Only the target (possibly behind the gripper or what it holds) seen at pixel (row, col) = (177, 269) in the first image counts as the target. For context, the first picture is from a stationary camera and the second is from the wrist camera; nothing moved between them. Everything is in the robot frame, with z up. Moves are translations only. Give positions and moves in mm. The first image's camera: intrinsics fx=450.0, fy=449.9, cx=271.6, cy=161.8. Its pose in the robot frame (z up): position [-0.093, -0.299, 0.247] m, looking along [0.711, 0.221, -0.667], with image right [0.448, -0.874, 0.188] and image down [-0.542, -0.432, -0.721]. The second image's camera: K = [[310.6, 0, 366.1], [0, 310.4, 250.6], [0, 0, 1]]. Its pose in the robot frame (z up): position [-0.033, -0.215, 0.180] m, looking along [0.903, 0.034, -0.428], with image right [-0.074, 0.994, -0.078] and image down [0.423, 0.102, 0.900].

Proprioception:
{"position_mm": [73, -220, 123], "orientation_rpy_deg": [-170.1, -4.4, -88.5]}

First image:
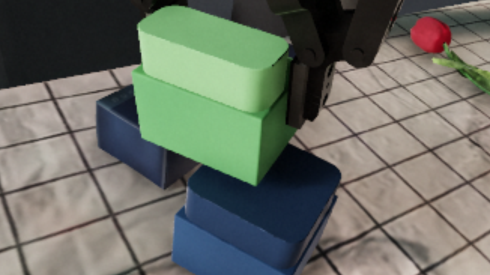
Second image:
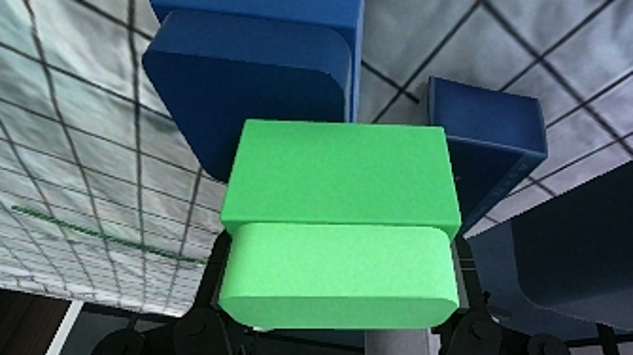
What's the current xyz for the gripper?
[73, -220, 123]
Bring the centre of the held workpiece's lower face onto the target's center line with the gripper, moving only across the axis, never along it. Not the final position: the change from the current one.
[-15, -31, 0]
